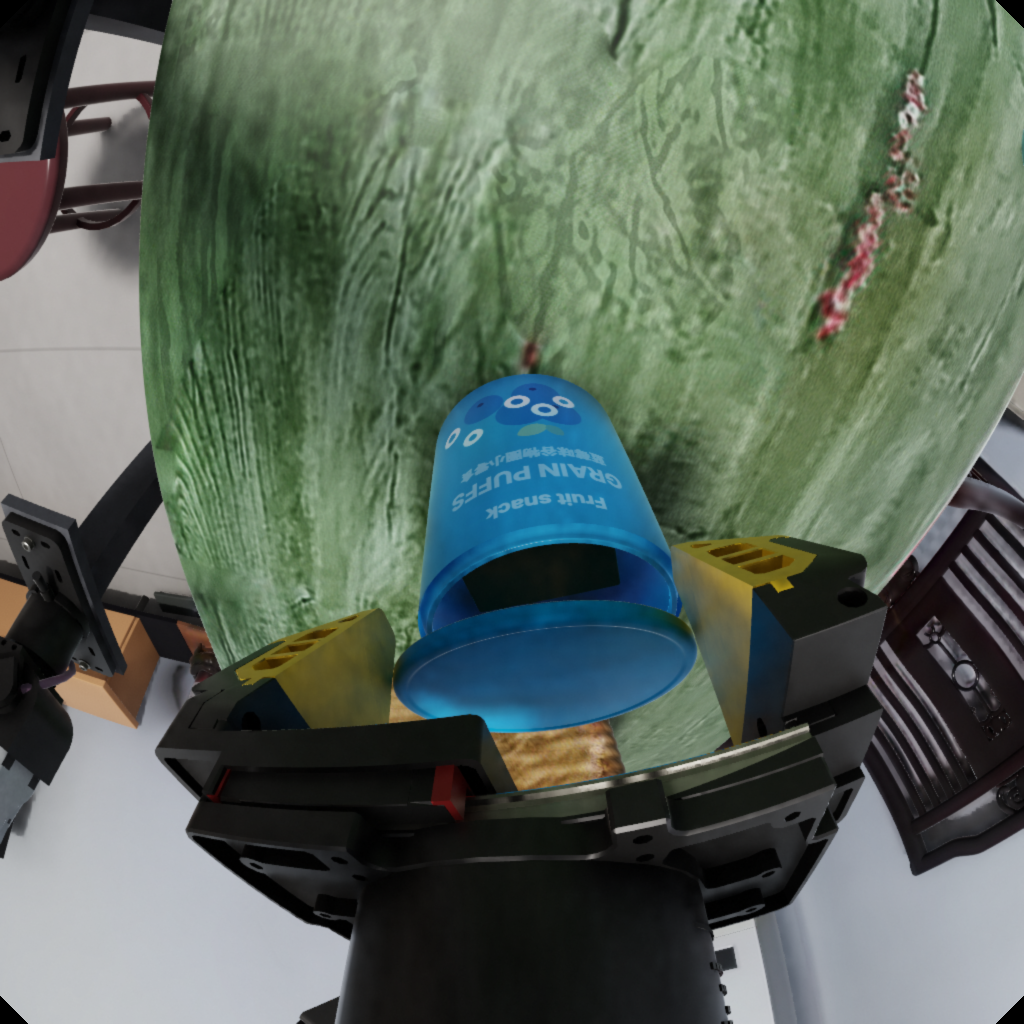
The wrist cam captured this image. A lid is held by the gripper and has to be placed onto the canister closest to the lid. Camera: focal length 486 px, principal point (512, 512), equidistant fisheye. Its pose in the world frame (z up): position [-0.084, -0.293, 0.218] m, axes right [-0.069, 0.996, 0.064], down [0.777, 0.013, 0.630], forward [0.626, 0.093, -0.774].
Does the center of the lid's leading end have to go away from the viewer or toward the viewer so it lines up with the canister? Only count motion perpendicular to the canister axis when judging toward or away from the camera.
Toward

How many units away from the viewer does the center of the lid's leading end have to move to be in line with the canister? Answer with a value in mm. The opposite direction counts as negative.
-2

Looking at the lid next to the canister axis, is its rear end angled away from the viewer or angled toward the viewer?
Away

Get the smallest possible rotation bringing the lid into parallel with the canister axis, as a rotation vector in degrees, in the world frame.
[1, -9, 0]

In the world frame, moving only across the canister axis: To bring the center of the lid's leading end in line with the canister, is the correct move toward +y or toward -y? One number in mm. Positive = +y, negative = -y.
5

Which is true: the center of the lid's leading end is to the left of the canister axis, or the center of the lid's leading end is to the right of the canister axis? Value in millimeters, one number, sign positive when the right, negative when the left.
-5

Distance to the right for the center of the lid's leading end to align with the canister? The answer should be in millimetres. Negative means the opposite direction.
5

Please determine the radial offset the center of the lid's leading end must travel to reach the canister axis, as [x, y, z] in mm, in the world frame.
[-2.7, 4.5, 0.0]

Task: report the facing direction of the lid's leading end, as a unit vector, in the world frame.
[-0.16, -0.02, -0.99]

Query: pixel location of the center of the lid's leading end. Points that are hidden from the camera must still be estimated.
(546, 677)

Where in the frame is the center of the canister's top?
(554, 632)

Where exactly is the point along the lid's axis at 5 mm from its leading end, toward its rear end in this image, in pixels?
(548, 690)

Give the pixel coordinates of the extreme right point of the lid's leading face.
(691, 653)

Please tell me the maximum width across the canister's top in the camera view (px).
252

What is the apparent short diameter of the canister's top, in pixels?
153

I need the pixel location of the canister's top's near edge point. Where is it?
(543, 540)

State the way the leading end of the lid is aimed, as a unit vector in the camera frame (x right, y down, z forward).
[-0.07, -0.75, 0.66]

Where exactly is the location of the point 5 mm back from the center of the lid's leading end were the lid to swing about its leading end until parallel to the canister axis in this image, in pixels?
(547, 689)

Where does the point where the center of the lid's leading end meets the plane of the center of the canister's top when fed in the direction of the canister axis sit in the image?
(541, 637)

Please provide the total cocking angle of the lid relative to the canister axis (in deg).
9
